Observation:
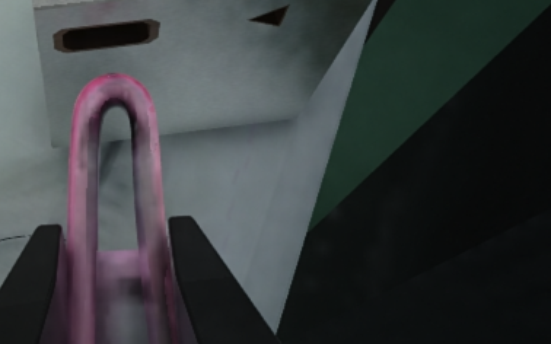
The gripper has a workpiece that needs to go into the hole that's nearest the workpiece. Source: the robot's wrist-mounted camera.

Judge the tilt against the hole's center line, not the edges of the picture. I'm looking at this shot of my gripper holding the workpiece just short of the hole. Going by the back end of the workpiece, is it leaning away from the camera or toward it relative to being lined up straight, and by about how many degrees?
Toward the camera, 4°

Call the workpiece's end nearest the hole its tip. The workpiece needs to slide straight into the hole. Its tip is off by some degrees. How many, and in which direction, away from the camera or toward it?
4 degrees, away from the camera.

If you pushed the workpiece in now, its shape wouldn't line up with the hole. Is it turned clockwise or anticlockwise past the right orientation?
It's turned anticlockwise past it.

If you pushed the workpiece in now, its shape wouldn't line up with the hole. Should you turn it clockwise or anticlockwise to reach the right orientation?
Turn it clockwise.

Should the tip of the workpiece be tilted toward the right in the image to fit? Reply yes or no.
no

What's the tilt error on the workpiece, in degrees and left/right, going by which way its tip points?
6° right

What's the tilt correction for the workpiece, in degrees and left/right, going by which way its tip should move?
6° left

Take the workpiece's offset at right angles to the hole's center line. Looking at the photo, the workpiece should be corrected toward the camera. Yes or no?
Yes

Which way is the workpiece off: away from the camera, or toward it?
away

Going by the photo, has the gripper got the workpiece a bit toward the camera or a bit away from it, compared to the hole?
A bit away from the camera, 1.6 mm.
